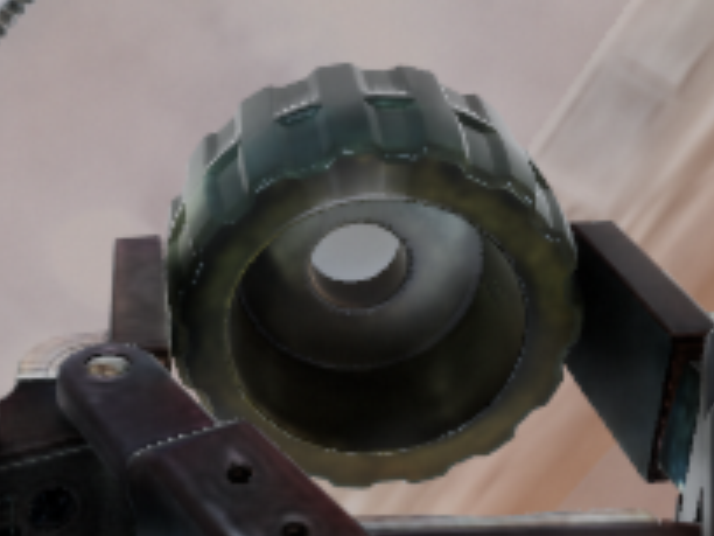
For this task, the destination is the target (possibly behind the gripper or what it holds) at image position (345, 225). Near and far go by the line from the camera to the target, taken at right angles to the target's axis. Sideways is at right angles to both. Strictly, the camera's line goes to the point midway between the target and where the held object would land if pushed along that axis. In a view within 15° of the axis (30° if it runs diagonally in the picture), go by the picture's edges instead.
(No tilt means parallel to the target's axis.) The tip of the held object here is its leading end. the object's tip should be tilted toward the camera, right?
no

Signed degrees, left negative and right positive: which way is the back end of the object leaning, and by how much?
-2°

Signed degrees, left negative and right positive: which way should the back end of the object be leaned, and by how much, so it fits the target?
+2°
